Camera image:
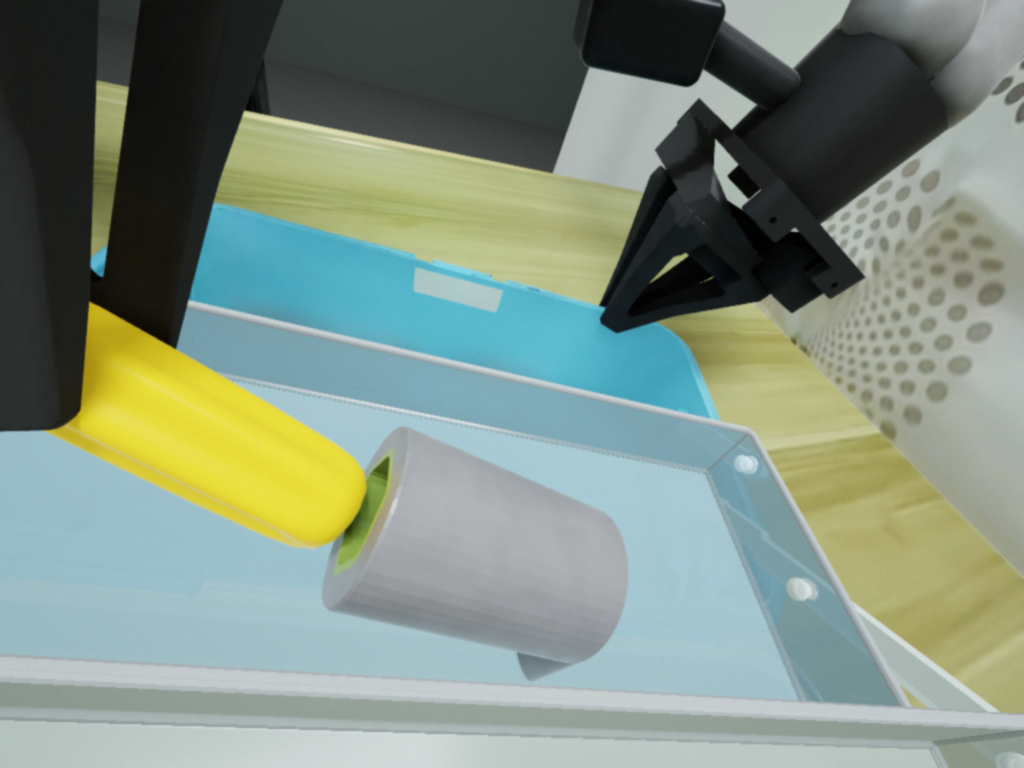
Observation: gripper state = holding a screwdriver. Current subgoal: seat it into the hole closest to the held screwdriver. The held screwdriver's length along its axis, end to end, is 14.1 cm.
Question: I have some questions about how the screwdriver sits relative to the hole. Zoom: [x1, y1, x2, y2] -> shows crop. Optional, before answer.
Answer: [0, 180, 550, 730]
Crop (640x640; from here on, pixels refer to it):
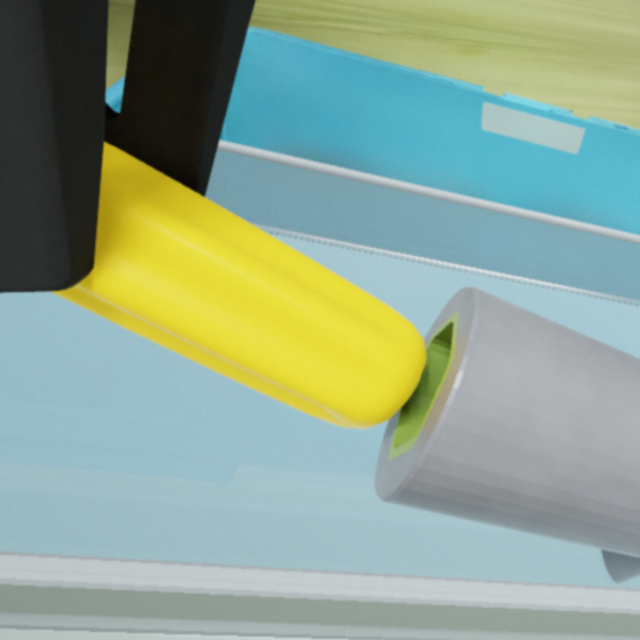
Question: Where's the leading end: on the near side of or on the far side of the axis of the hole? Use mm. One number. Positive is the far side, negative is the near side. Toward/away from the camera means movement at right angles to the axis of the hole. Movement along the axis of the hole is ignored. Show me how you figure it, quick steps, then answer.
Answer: Leading end at [409, 389], hole at [424, 382]
Gap along the axis ≈ 0.8 mm
Pushed straight in, it lands at [414, 391]
Its miss has a component of 6.0 px to the far side
Scale that way ≈ 1.4 px/mm
Offset = 6.0 / 1.4 = 4.3 mm
Final answer: 4.3
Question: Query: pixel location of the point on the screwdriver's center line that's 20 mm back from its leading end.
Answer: [287, 324]
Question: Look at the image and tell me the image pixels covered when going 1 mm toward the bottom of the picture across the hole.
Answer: 7.1
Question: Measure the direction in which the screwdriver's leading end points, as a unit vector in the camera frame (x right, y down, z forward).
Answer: [0.74, 0.58, 0.35]
